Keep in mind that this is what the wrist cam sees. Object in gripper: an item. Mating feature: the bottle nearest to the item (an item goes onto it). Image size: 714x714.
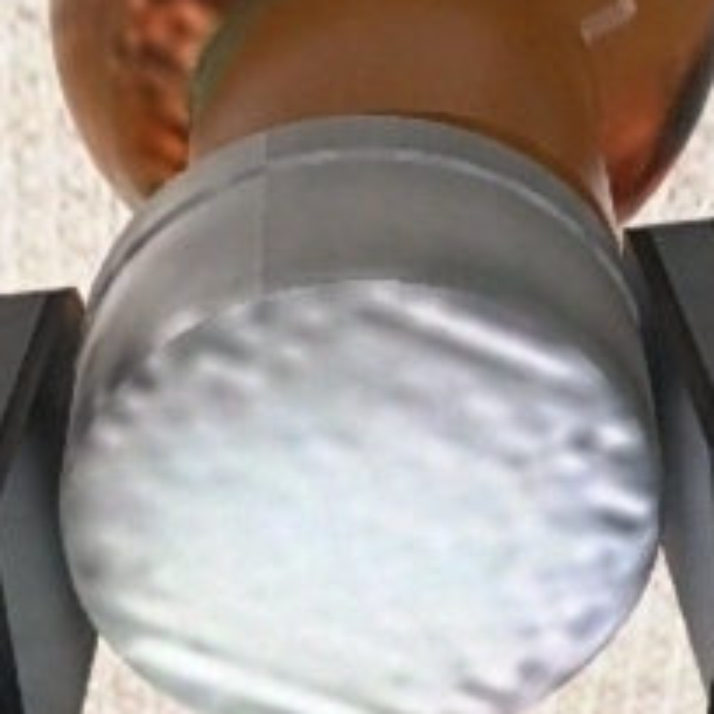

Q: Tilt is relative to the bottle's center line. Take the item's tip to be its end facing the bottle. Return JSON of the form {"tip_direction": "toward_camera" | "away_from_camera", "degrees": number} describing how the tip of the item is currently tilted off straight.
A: {"tip_direction": "away_from_camera", "degrees": 3}

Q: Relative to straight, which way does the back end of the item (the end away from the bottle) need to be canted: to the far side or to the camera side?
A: Far side

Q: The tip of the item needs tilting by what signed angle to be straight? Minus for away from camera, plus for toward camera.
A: +3°

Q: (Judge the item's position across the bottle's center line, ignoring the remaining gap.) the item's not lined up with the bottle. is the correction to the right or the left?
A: to the right
